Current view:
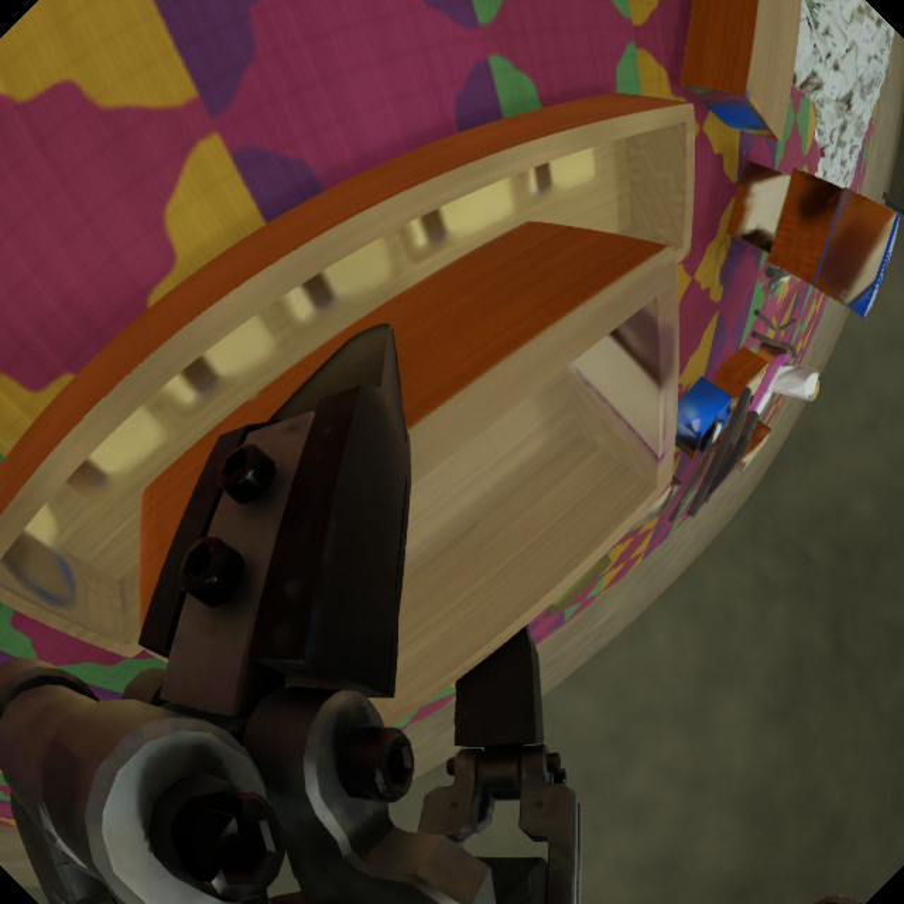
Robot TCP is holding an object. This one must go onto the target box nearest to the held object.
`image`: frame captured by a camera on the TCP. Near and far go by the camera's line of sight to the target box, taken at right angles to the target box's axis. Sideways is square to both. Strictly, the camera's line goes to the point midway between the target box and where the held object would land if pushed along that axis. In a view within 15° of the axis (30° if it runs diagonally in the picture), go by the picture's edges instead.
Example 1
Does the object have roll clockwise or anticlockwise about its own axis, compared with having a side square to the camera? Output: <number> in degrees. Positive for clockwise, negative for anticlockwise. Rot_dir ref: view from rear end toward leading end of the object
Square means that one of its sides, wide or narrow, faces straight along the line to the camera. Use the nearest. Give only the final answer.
9
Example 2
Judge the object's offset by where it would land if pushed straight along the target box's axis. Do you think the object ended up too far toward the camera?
No
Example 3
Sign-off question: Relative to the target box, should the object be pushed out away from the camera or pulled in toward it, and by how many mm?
In toward the camera, 9.3 mm
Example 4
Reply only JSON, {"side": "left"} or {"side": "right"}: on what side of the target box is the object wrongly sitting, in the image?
{"side": "left"}
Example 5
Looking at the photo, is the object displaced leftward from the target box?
Yes
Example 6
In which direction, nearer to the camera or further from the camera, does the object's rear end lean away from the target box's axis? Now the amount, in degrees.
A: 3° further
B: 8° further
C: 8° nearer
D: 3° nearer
C
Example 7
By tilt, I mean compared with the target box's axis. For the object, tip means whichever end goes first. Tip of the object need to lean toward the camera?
Yes
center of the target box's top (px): (401, 344)
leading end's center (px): (412, 452)
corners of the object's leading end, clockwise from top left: (137, 494), (533, 217), (581, 427), (326, 631)
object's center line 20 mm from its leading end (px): (454, 496)
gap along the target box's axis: 22.7 mm
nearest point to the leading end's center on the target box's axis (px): (446, 383)
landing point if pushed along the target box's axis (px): (373, 406)
